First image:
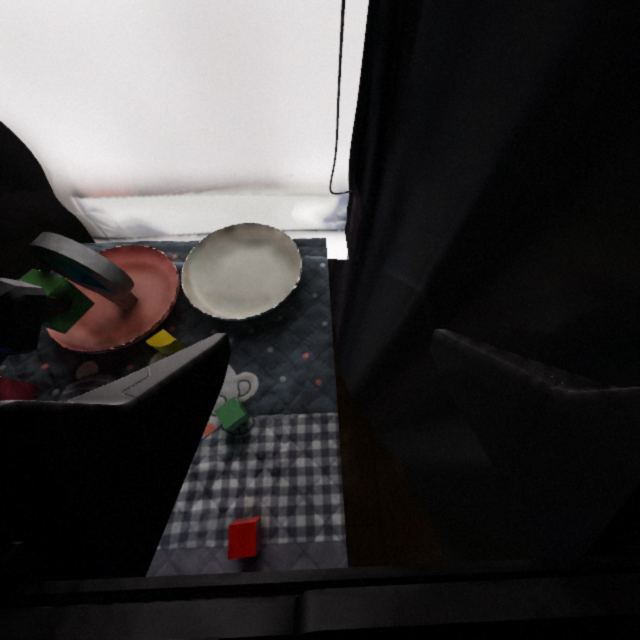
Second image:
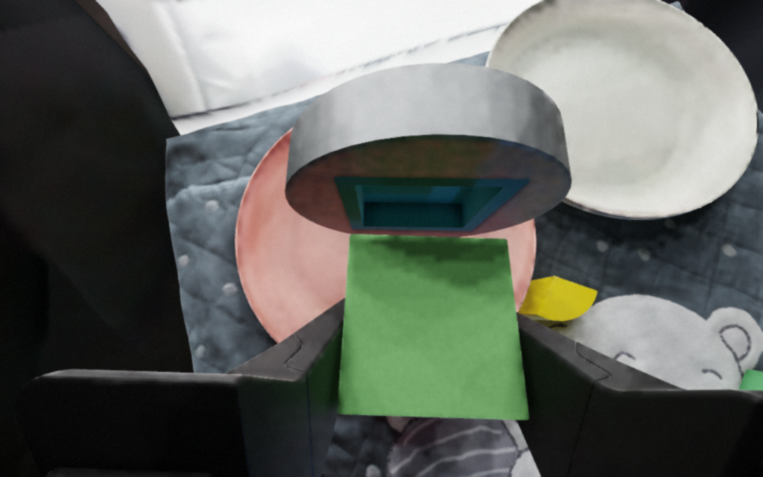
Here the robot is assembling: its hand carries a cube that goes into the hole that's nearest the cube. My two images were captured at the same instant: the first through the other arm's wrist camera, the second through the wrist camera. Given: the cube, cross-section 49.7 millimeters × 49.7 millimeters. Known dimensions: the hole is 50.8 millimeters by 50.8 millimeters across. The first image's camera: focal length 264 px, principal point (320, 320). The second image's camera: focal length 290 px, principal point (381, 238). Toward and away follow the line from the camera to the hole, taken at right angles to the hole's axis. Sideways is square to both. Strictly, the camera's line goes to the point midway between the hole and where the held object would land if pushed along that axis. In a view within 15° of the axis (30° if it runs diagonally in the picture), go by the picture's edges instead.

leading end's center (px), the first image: (65, 286)
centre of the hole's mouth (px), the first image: (80, 276)
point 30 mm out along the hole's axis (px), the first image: (64, 294)
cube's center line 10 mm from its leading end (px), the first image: (59, 292)
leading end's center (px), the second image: (418, 257)
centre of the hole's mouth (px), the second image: (419, 210)
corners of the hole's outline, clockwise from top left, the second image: (354, 184), (503, 187), (462, 227), (363, 226)
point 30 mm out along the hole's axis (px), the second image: (420, 281)
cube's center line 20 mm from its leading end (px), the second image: (419, 309)
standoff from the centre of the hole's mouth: 20.9 mm
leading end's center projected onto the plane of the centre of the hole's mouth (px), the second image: (417, 207)
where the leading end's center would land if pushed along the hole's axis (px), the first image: (76, 273)
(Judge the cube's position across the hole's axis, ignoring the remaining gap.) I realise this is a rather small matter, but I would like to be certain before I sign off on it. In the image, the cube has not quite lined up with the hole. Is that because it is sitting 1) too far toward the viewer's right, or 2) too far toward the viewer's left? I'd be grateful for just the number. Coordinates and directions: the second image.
2
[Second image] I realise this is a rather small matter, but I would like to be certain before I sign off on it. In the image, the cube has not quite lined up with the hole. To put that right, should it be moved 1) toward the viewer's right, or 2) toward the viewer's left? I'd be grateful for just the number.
1
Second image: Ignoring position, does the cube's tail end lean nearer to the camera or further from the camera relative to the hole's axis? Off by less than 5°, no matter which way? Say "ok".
nearer
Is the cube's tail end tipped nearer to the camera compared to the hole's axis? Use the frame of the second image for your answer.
yes
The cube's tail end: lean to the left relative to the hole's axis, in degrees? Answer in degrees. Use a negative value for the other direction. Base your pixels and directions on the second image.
0
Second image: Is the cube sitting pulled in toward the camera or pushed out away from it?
Pulled in toward the camera, 4.2 mm.
